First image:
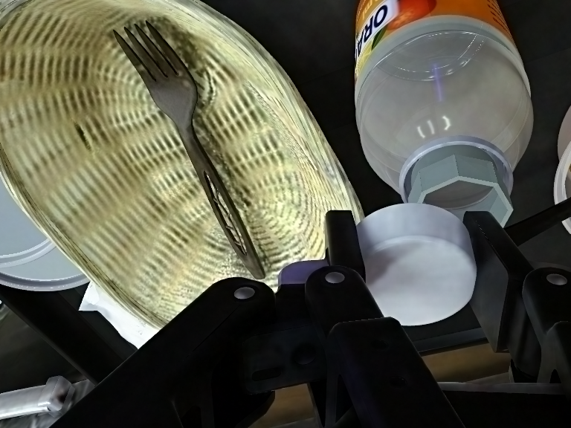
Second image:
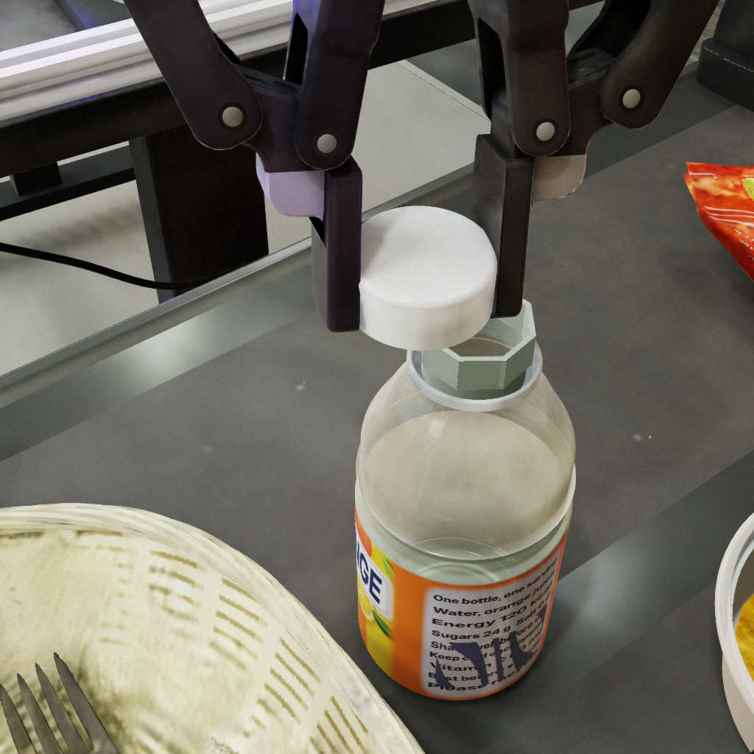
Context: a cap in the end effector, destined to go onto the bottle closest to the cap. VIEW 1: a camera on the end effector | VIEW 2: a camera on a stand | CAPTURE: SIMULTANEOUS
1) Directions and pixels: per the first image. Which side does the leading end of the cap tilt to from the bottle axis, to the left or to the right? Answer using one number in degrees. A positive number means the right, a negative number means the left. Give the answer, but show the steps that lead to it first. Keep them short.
Leading end at (407, 249)
10 mm back along its center line: (410, 275)
If it were straight, that would be at (410, 275)
The difference has a component of 0.4 px to the right
At about 3.84 px/mm, that's 0.4 / 3.84 = 0.1 mm
Its back end leans asin(0.1 / 10) = 1° that way, so its leading end points to the left
So: -1

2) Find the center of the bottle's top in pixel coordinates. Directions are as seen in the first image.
(461, 215)

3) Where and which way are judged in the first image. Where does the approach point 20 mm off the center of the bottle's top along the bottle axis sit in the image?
(471, 265)

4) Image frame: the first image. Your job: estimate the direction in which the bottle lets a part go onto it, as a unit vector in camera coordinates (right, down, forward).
[0.08, -0.65, 0.75]

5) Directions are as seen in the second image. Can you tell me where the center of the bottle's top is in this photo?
(478, 319)

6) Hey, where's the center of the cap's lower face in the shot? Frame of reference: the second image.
(418, 298)

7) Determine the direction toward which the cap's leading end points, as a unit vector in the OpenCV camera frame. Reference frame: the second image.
[-0.02, 0.68, 0.74]

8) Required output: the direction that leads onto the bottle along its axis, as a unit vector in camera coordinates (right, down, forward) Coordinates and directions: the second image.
[-0.01, 0.67, 0.74]

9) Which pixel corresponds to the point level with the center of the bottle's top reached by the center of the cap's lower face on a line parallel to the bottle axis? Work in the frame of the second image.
(416, 336)

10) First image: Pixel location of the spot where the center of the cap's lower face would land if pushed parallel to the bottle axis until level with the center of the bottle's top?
(404, 220)

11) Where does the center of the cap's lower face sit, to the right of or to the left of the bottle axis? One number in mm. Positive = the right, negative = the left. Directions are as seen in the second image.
-14.4

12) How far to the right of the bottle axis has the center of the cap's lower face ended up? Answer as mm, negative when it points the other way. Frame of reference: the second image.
-14.4
